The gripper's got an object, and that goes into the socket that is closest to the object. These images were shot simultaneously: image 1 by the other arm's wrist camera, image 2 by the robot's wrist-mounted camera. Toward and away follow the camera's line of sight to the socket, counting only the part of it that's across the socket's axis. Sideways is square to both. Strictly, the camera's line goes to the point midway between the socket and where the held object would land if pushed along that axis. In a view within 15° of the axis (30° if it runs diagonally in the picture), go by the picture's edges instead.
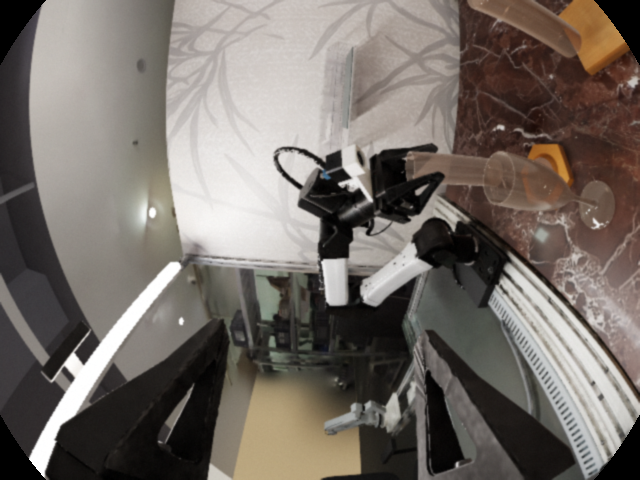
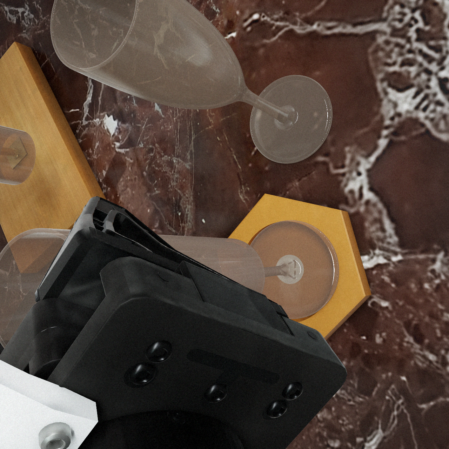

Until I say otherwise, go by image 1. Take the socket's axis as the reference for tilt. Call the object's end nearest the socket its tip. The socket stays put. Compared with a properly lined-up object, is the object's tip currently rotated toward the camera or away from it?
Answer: The tip is rotated 2° toward the camera.
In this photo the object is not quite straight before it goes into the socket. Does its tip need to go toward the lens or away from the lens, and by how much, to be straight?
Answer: Away from the lens, 2°
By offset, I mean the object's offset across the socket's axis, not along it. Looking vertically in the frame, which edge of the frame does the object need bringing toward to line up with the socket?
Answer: The top edge
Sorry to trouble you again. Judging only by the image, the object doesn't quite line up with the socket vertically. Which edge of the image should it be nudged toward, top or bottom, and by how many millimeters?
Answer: Top, 7.2 mm
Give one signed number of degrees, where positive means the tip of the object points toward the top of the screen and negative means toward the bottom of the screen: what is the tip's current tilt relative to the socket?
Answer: 5
